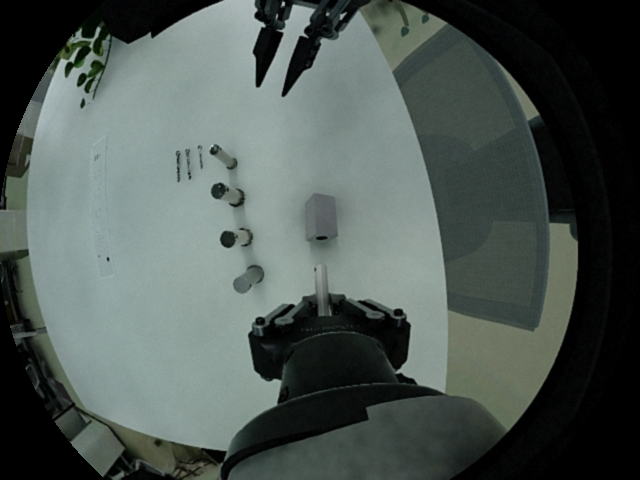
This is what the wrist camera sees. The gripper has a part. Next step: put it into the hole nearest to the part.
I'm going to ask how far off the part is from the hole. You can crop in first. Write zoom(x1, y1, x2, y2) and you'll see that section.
zoom(250, 220, 370, 340)
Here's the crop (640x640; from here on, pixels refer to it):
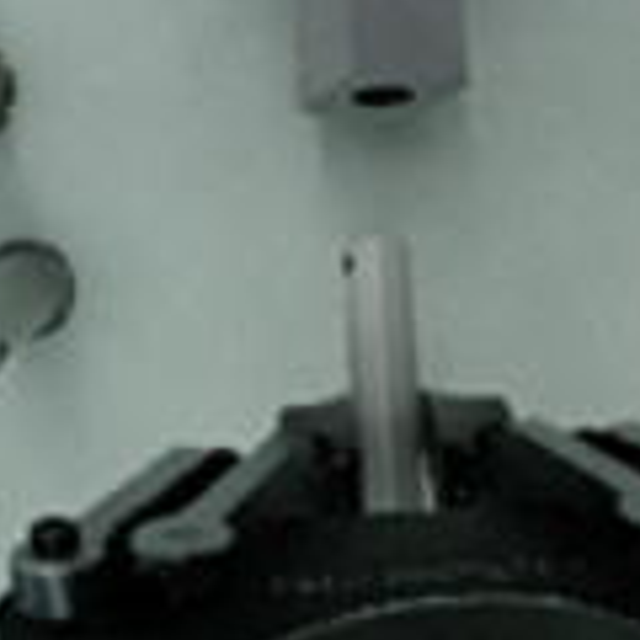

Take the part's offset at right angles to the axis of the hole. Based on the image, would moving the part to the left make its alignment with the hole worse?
Yes

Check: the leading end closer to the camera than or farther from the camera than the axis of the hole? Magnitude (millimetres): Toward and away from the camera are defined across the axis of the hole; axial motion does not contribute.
Unclear from this view: probably between 11.0 mm closer and 5.0 mm farther. I'd look again from closer, or from another side.

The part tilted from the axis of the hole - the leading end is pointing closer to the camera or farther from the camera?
farther

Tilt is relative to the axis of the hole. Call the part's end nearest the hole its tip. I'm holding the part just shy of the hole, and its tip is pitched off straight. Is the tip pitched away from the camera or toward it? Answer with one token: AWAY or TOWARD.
AWAY

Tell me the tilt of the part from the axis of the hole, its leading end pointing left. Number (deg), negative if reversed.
1

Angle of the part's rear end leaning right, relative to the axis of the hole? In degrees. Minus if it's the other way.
1
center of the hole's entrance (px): [382, 96]
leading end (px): [376, 249]
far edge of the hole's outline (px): [383, 106]
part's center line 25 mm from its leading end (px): [383, 367]
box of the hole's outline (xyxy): [350, 86, 415, 106]
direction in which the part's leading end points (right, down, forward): [-0.05, -0.88, 0.47]
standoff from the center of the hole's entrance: 34.2 mm
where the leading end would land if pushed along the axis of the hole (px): [369, 89]
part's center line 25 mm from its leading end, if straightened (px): [382, 371]
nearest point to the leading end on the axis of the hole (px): [390, 253]
